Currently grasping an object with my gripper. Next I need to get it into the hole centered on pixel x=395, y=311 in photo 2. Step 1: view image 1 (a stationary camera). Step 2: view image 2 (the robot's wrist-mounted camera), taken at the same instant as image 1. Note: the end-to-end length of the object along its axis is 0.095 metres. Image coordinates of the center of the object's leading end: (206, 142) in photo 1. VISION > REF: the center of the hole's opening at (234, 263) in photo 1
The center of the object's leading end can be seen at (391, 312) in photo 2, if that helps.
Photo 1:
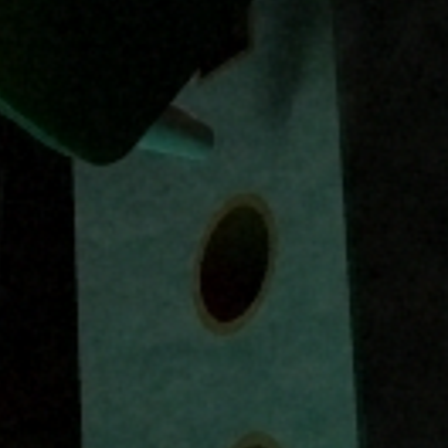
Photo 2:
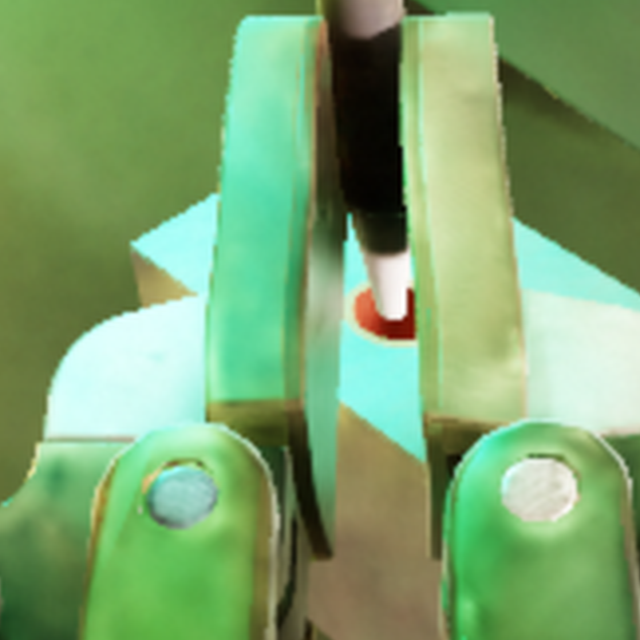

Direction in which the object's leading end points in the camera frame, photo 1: [0.81, 0.32, 0.49]
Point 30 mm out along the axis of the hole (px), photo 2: (364, 43)
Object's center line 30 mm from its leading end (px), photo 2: (362, 26)
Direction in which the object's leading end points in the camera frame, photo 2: [0.13, 0.77, 0.62]
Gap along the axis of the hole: 6.1 mm
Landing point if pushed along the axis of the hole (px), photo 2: (397, 362)
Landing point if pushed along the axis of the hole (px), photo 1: (274, 171)
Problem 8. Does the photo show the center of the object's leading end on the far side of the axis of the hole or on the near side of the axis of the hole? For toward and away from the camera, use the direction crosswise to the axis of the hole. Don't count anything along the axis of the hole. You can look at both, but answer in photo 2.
Near side
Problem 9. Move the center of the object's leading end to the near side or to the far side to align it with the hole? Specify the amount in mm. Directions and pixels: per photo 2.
Far side, 6.9 mm
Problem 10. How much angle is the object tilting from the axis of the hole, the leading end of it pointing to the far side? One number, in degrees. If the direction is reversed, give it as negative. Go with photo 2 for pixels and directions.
-0.7
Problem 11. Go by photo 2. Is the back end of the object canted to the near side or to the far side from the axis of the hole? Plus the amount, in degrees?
Far side, 0.7°
